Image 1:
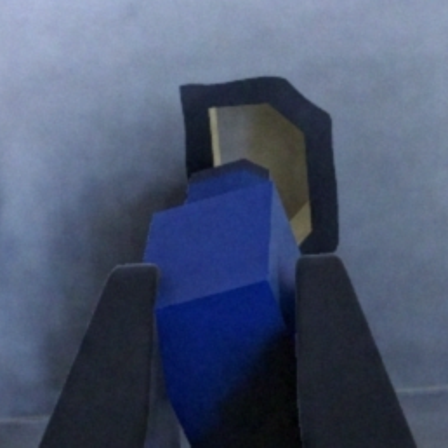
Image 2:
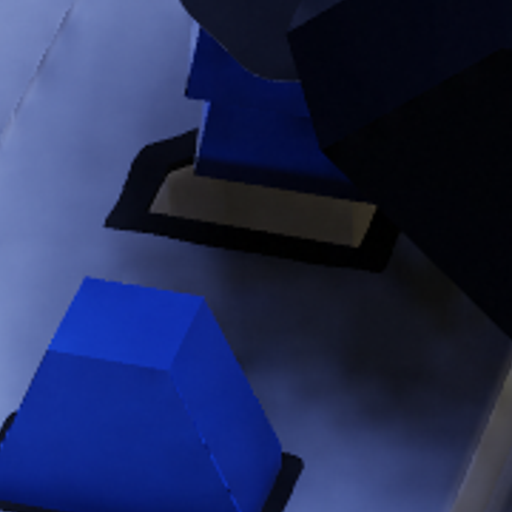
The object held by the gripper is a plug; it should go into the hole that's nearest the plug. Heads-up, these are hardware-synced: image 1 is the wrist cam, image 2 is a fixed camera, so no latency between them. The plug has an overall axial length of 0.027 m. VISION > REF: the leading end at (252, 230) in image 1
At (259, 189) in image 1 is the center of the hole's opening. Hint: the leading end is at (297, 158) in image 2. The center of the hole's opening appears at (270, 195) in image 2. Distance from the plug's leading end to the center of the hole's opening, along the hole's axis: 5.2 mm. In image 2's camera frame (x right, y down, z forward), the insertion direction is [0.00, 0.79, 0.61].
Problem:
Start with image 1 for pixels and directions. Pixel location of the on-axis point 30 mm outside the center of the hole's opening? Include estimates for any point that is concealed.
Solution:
(255, 297)

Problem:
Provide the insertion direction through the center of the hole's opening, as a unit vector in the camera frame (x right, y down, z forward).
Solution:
[0.00, -0.21, 0.98]

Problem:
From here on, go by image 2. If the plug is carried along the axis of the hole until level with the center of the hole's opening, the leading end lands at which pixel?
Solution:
(299, 207)

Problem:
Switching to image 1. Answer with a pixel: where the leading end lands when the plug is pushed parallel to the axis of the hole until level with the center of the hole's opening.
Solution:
(253, 214)

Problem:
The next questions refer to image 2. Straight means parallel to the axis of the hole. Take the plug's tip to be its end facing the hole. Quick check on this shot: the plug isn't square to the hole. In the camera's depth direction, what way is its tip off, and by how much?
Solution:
Away from the camera, 6°

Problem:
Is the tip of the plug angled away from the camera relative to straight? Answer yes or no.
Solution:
yes

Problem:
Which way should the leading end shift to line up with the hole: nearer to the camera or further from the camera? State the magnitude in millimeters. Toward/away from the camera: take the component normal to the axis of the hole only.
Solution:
1.7 mm further

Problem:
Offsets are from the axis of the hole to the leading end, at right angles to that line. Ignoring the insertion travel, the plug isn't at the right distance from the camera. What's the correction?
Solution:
Move it farther from the camera.

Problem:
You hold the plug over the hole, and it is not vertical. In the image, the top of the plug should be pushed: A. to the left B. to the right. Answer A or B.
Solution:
A
